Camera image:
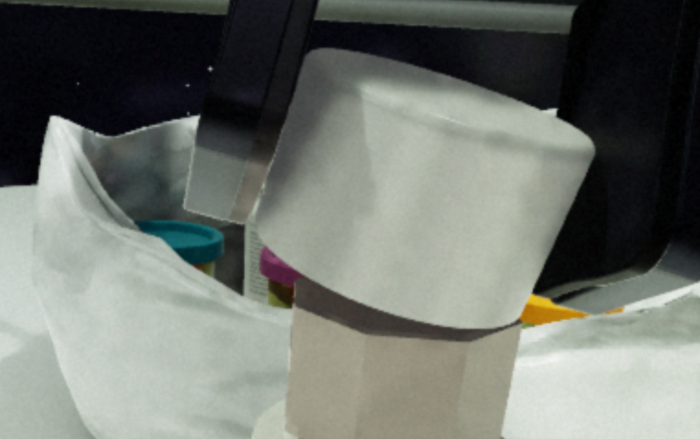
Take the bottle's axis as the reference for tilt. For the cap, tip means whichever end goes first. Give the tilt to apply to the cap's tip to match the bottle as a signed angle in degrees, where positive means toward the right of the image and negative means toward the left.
+13°
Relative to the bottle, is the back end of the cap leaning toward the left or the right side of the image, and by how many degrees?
Toward the right side, 13 degrees
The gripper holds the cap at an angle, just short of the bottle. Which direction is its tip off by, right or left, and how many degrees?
Left, 13 degrees
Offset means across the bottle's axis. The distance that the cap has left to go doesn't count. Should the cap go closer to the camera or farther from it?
Closer
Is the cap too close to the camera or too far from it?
Too far
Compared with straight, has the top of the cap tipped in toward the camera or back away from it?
It has tipped 5 degrees in toward the camera.
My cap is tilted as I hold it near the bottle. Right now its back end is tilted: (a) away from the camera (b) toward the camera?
b
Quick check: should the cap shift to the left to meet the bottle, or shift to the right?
It should shift to the right.
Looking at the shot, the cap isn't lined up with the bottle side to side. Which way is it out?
Left
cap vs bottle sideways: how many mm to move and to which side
2.1 mm, right
